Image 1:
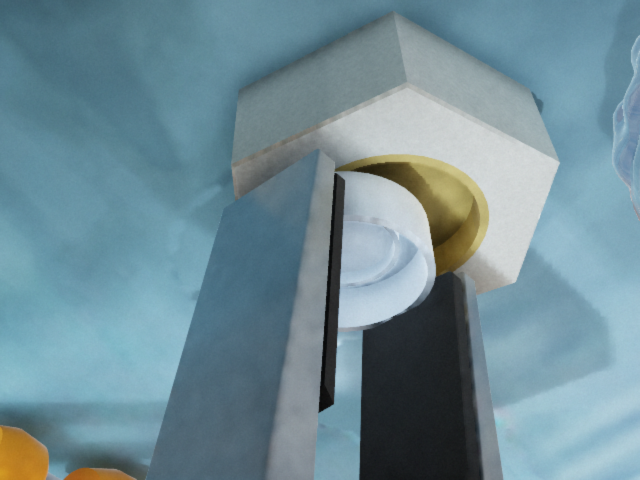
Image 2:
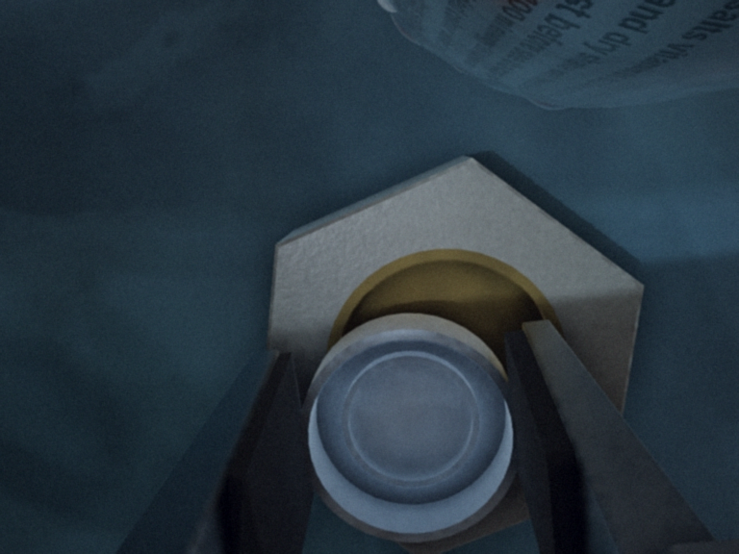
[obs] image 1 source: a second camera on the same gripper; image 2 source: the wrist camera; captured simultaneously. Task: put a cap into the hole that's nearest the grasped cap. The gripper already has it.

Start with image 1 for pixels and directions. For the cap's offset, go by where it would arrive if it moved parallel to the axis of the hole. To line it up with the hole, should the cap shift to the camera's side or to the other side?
the other side

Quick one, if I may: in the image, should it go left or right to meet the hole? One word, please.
right
